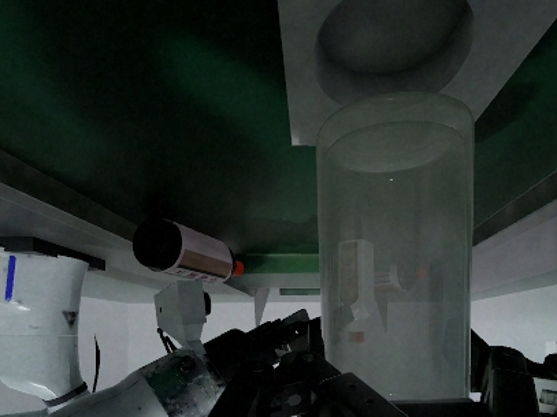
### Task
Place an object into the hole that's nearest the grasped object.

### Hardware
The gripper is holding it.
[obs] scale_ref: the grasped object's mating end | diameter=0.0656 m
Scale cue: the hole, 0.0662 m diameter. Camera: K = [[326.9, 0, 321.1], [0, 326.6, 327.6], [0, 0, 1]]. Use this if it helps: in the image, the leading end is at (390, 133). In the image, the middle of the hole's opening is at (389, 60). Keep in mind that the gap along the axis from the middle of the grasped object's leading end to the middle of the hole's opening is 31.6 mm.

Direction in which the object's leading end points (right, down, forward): [-0.03, -0.99, -0.11]
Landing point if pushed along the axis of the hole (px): (389, 61)
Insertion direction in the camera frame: [0.00, -1.00, 0.01]
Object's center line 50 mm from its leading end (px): (391, 249)
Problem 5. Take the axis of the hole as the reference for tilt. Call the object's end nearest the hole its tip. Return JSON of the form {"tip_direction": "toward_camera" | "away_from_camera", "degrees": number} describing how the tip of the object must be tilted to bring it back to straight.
{"tip_direction": "away_from_camera", "degrees": 7}
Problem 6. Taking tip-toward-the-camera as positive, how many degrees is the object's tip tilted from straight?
7 degrees
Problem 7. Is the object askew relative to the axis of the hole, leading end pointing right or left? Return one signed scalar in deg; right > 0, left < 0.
0
